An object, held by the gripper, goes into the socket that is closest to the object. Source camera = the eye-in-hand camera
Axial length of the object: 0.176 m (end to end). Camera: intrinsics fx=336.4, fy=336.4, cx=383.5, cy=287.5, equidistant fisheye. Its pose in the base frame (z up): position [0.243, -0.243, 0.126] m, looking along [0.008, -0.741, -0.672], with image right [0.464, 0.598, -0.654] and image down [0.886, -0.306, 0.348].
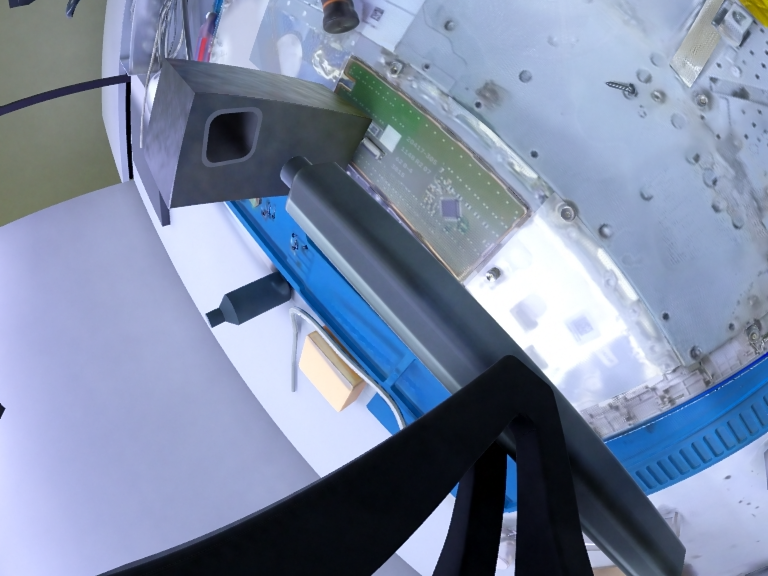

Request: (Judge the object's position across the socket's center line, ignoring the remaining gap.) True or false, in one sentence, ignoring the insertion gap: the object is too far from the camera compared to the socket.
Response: True, it is too far from the camera.

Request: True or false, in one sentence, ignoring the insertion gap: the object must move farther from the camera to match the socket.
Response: False, it must not move farther from the camera.

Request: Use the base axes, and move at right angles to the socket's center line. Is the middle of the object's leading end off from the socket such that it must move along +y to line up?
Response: no

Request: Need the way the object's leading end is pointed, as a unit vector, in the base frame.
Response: [-0.94, -0.35, 0.02]

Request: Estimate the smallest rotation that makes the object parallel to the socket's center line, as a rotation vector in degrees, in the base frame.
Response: [1, -1, 1]

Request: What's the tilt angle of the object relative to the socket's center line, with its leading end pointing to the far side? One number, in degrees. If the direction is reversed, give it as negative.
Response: -2

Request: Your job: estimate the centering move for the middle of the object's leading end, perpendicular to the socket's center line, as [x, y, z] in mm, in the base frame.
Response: [0.7, -1.7, 8.8]

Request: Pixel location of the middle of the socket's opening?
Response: (231, 137)

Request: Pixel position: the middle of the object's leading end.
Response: (293, 168)

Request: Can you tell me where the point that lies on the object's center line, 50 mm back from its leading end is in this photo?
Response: (407, 286)

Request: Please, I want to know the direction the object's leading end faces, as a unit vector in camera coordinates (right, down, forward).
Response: [-0.66, -0.71, 0.24]

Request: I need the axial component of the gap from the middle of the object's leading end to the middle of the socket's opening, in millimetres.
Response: 26.3 mm

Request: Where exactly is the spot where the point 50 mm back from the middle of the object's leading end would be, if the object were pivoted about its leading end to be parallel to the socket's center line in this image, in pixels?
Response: (405, 285)

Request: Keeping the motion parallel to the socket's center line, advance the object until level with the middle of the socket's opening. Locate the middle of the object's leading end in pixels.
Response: (255, 129)
